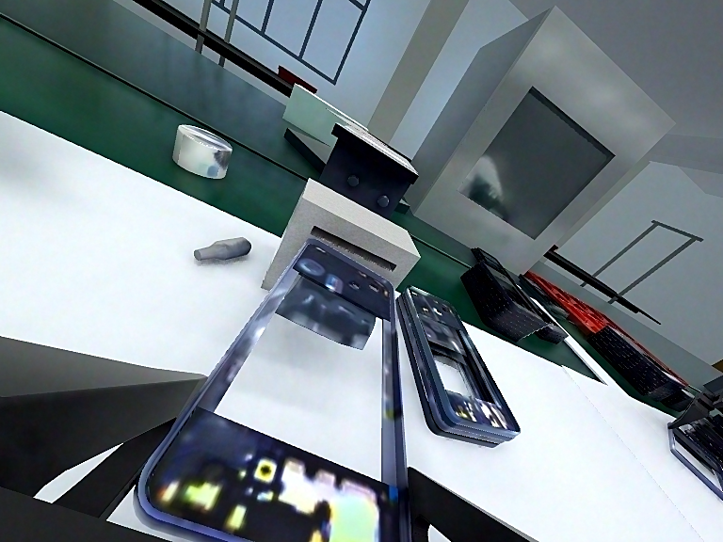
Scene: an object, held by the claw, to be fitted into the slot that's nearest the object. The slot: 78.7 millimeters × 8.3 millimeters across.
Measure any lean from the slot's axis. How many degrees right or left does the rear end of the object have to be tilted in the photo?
8° right.
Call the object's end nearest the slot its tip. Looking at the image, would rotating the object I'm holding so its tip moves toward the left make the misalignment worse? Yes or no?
No
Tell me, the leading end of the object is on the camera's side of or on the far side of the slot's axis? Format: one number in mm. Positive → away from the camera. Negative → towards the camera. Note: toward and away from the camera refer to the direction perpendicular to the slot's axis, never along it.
4
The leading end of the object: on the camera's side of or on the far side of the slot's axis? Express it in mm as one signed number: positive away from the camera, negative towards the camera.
4
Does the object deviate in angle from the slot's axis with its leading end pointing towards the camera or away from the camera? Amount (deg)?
away, 6 degrees
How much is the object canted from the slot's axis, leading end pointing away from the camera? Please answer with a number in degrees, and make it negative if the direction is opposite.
6
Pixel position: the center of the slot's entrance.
x=355, y=250
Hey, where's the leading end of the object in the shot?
x=351, y=263
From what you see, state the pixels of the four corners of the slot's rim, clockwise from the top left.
x=314, y=225, x=397, y=265, x=392, y=272, x=309, y=234
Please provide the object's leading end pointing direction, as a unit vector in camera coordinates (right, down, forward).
[0.07, -0.46, 0.88]
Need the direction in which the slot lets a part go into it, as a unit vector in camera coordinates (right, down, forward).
[-0.08, -0.55, 0.83]
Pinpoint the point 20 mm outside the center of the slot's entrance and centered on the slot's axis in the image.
x=357, y=263
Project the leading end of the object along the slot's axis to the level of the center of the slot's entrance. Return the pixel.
x=350, y=254
